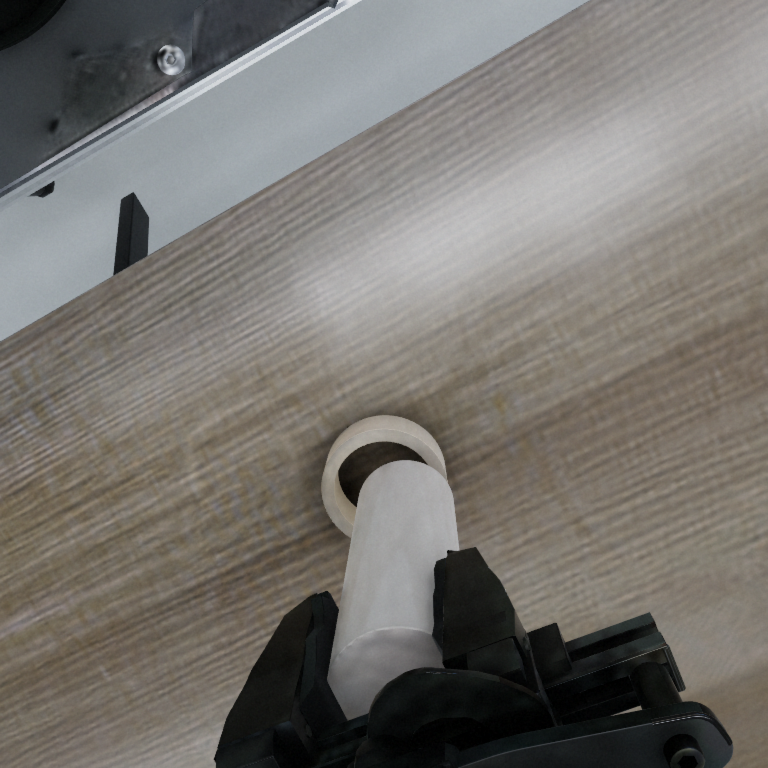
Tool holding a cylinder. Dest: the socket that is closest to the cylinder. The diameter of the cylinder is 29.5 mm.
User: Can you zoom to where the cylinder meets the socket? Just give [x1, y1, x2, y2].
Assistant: [260, 360, 600, 700]
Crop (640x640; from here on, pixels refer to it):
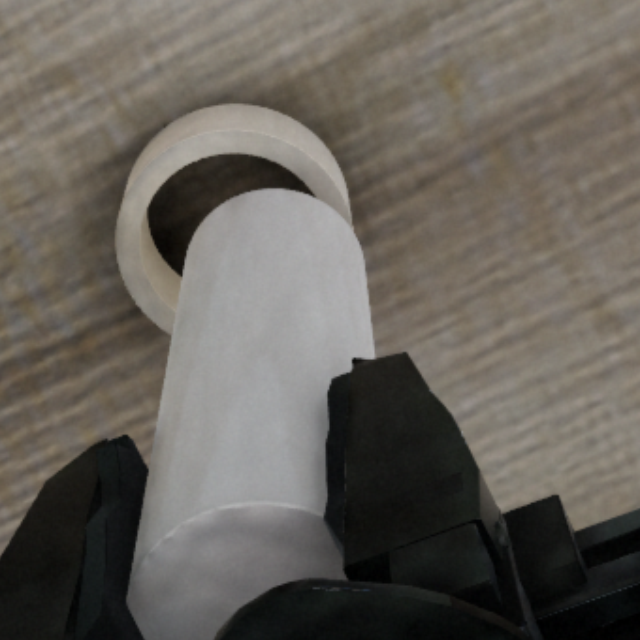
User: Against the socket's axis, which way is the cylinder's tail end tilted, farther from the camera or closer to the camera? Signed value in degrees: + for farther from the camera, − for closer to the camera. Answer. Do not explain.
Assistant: 1.1
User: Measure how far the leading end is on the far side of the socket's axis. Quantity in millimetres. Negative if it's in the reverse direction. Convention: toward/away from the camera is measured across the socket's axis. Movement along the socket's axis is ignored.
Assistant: 0
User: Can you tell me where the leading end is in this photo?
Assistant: (274, 272)
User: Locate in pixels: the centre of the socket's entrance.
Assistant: (234, 244)
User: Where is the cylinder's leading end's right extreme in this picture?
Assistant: (365, 275)
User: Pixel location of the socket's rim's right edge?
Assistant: (329, 246)
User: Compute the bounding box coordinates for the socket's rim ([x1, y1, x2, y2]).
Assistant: [140, 154, 328, 331]
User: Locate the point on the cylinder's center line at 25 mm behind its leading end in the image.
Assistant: (272, 340)
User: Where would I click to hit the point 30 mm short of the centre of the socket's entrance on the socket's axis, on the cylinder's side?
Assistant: (229, 317)
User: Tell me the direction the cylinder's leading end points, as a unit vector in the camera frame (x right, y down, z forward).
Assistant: [0.04, -0.26, 0.96]
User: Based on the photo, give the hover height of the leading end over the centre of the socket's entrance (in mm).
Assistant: 13
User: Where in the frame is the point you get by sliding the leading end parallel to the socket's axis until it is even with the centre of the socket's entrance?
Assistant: (274, 243)
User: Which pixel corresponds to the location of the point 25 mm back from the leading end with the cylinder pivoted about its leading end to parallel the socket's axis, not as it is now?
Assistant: (275, 337)
